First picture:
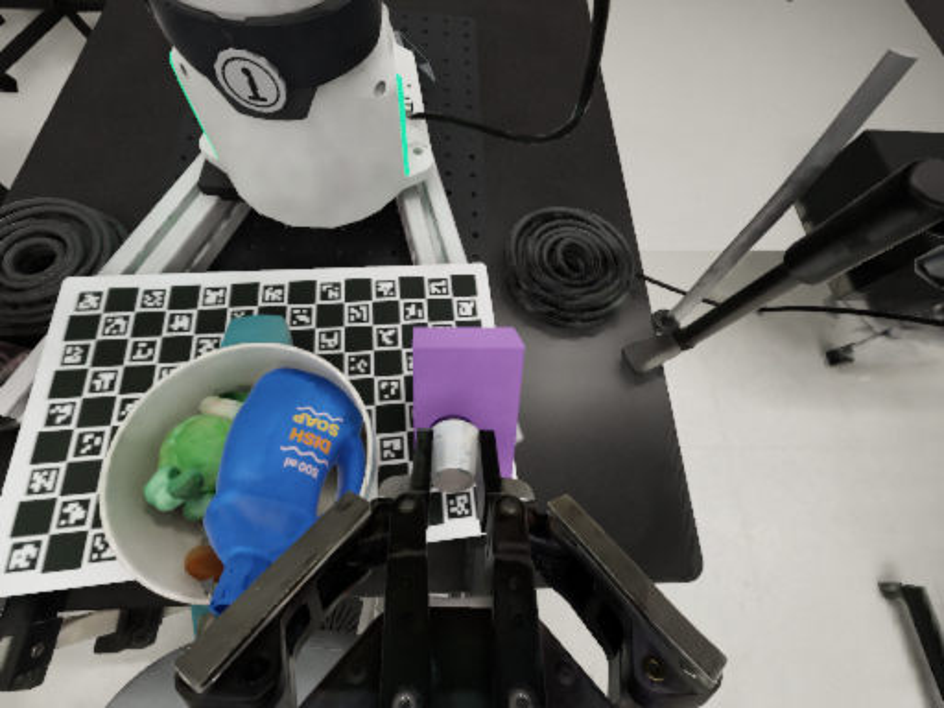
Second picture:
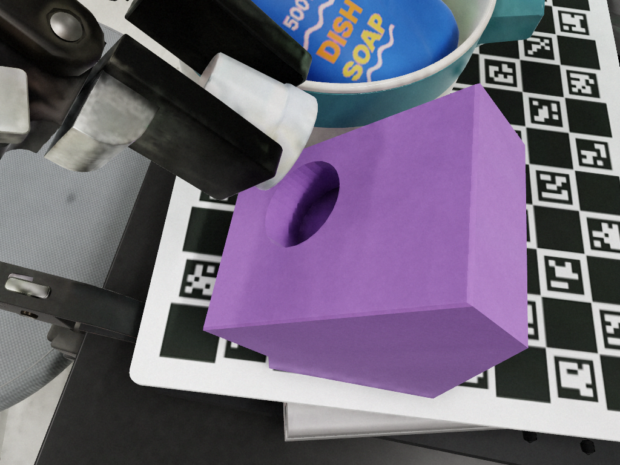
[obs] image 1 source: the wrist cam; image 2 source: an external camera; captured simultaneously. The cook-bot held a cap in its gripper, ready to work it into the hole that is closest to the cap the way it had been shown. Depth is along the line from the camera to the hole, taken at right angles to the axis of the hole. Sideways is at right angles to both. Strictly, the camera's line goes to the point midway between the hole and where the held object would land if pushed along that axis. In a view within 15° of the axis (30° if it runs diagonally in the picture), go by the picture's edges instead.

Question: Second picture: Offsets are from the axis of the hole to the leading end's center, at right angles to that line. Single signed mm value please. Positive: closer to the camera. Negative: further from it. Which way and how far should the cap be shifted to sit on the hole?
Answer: -11.3
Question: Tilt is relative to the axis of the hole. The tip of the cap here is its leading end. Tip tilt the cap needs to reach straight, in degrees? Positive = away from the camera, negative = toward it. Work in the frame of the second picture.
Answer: +15°
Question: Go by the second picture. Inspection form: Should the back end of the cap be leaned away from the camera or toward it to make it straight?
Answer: The back end should be leaned 15° toward the camera.
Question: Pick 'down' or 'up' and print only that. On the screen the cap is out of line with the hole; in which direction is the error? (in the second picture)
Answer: up
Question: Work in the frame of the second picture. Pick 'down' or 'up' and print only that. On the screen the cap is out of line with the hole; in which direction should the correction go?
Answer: down
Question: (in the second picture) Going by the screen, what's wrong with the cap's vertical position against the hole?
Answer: It's high
